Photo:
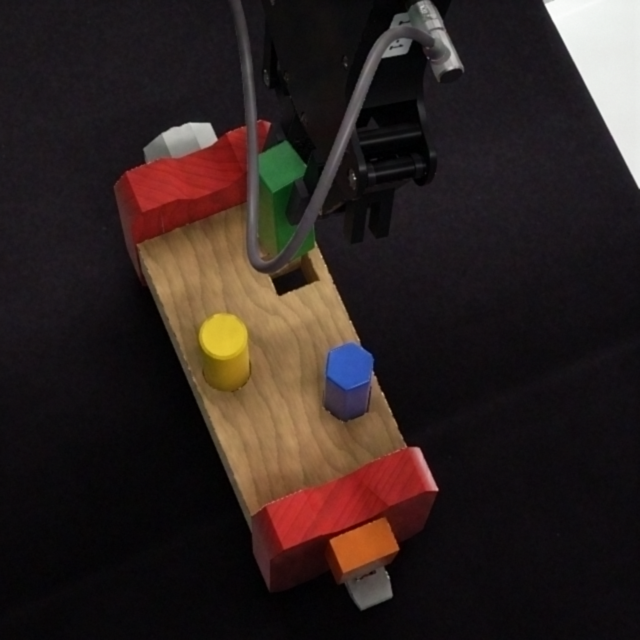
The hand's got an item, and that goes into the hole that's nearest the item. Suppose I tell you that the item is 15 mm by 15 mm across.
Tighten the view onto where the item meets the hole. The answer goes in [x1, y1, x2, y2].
[190, 160, 380, 350]
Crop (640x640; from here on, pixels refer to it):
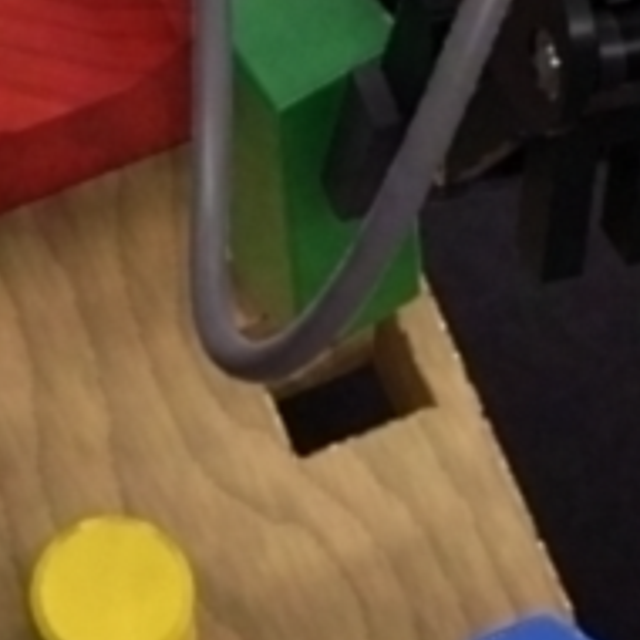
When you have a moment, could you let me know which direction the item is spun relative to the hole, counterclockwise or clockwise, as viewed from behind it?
Counterclockwise
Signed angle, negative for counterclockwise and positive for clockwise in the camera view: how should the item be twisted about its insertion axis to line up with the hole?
10°
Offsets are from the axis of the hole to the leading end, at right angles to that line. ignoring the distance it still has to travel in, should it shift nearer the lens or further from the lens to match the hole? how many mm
nearer the lens, 7 mm
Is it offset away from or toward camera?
Away
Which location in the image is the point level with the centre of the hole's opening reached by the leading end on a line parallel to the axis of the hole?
[326, 298]
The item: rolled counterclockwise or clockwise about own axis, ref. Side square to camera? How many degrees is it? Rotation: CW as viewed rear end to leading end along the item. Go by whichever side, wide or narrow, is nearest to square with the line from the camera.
counterclockwise, 27°
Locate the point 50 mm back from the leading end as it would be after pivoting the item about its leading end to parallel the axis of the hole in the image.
[330, 108]
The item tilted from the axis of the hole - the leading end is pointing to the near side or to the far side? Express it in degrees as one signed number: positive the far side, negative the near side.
-8
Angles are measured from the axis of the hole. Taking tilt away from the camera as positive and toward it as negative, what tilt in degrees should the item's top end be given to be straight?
-8°
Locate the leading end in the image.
[326, 278]
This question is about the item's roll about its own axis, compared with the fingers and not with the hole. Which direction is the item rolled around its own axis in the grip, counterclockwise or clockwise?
counterclockwise
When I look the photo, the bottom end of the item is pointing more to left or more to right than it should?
right
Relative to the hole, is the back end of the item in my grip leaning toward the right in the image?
No
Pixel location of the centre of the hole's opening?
[337, 365]
